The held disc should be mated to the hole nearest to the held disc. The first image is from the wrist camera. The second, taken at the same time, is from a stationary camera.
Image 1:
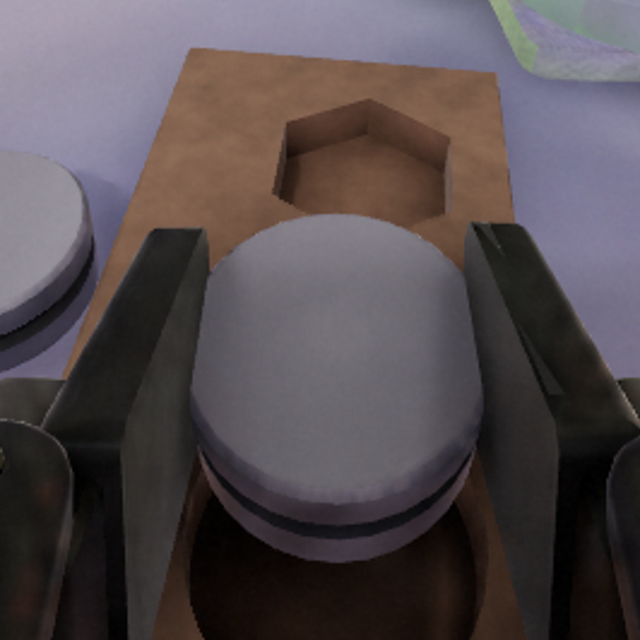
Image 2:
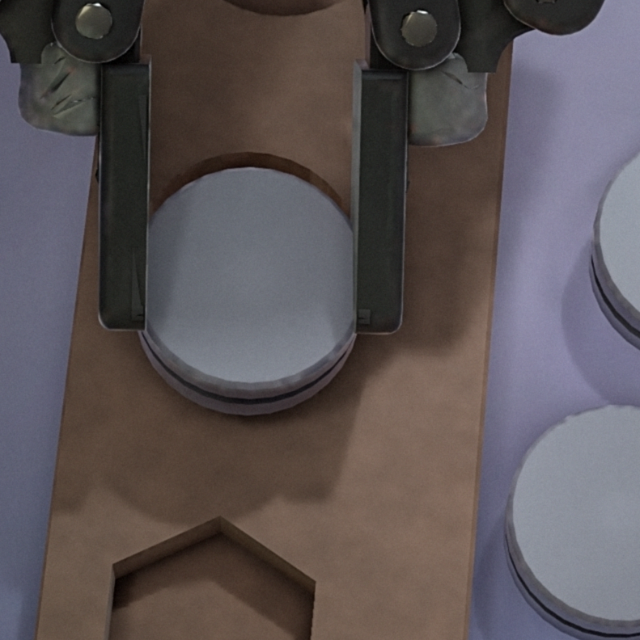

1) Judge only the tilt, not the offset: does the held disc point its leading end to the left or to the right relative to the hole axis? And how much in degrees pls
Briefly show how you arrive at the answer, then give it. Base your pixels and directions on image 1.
Leading end at [335, 407]
10 mm back along its center line: [336, 361]
If it were straight, that would be at [339, 361]
The difference has a component of 3.0 px to the left
At about 8.84 px/mm, that's 3.0 / 8.84 = 0.3 mm
Its top leans asin(0.3 / 10) = 2° that way, so its leading end points to the right
Answer: 2° right
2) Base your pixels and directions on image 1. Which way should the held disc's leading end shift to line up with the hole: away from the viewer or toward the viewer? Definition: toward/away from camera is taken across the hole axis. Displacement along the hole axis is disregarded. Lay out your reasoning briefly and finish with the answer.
Image 1: leading end at [335, 407], hole at [335, 528]
Image 2: leading end at [247, 309], hole at [247, 258]
Let g be the gap along the axis, d the offset away from image 1's camera, and s the offset to the right in image 1
s ≈ -1.0 mm
In image 1 it looks 12.2 mm out along the axis: 0.37 g + 0.93 d + 0.01 s = 12.2
In image 2 it looks -7.6 mm out along the axis: 0.32 g - 0.94 d + 0.1 s = -7.6
Solving: g = 7.0 mm, d = 10.4 mm
Answer: Toward
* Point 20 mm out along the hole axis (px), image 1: [342, 442]
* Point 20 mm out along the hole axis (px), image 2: [246, 214]
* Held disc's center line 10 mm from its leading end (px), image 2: [249, 288]
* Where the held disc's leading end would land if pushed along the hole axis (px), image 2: [248, 323]
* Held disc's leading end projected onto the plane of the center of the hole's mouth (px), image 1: [333, 437]
